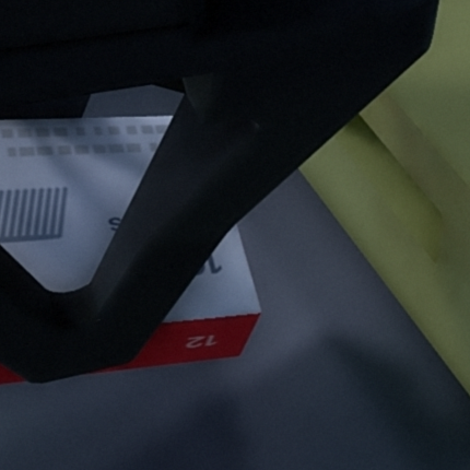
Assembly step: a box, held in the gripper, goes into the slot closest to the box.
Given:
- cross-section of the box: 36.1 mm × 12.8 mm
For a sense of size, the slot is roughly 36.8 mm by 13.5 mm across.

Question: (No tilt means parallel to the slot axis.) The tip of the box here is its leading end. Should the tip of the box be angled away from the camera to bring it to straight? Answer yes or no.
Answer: no
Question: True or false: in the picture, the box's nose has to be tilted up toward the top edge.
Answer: True
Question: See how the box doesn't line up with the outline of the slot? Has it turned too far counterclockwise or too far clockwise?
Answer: clockwise
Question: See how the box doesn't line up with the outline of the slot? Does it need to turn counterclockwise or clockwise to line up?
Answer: counterclockwise
